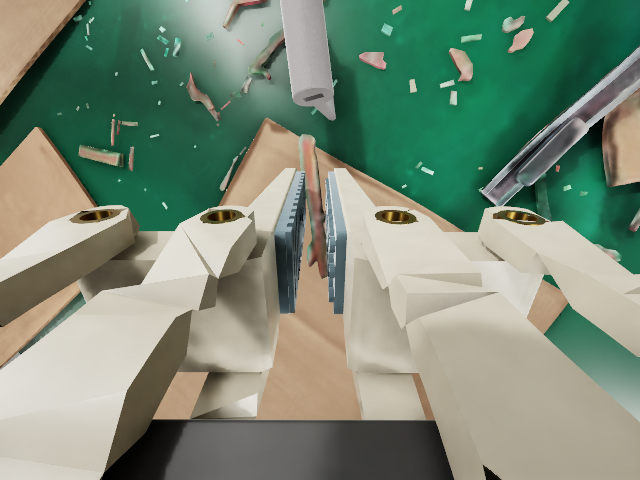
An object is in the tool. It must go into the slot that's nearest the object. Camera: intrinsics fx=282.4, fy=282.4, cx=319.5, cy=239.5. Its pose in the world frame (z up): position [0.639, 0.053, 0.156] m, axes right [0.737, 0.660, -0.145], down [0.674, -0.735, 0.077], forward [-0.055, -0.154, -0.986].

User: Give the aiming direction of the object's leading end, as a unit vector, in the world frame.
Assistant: [-0.76, 0.60, -0.25]

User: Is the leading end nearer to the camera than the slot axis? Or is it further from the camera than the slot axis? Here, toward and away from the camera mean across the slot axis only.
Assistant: nearer

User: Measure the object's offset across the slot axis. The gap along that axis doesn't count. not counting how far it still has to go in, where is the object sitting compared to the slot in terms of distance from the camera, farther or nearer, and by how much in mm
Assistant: nearer, 9.0 mm

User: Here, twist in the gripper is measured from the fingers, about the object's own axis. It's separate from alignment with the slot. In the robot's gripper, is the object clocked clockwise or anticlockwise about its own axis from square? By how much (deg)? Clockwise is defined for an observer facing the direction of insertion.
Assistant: anticlockwise, 10°

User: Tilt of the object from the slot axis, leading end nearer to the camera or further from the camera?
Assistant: further

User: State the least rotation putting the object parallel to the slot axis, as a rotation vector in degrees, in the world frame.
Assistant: [10, 11, -2]

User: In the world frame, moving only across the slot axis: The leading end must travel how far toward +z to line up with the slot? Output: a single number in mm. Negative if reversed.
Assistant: -9.6
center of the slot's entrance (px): (313, 97)
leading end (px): (305, 134)
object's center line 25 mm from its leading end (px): (312, 193)
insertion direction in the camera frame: [-0.13, -0.99, -0.06]
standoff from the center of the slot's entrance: 17.8 mm
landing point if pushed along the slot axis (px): (299, 89)
